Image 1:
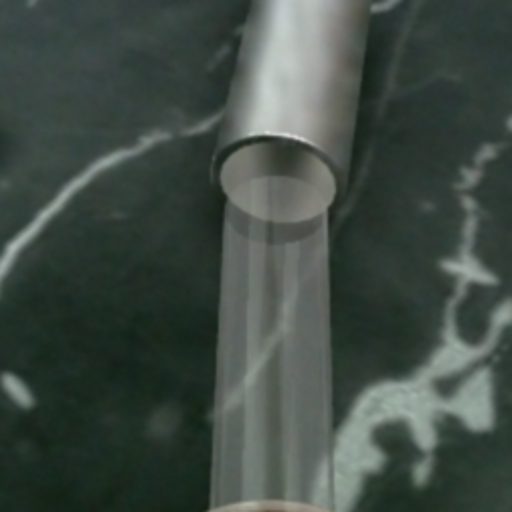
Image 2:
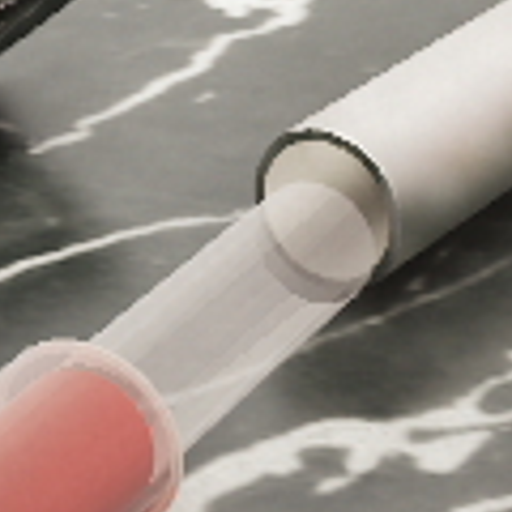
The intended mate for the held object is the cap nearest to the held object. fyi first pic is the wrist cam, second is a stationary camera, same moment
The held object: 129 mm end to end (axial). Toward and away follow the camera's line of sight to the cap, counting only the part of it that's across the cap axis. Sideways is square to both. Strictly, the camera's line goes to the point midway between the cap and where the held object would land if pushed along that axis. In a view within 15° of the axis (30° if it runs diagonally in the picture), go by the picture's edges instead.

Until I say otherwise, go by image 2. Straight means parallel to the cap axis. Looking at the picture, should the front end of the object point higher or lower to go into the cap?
lower
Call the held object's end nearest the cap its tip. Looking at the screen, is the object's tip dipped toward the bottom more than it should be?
No
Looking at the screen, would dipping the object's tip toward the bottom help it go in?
Yes
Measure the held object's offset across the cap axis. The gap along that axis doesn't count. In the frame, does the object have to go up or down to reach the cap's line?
It has to go up in the frame.
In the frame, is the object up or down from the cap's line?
It's down from the line in the frame.
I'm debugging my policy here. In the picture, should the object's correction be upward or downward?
Upward
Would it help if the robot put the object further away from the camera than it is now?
No
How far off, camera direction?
1.2 mm too far from the camera.
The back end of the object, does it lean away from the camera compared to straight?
No
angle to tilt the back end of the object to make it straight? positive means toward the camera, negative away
-5.9°
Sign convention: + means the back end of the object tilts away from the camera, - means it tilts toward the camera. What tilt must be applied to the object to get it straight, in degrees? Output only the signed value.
+5.9
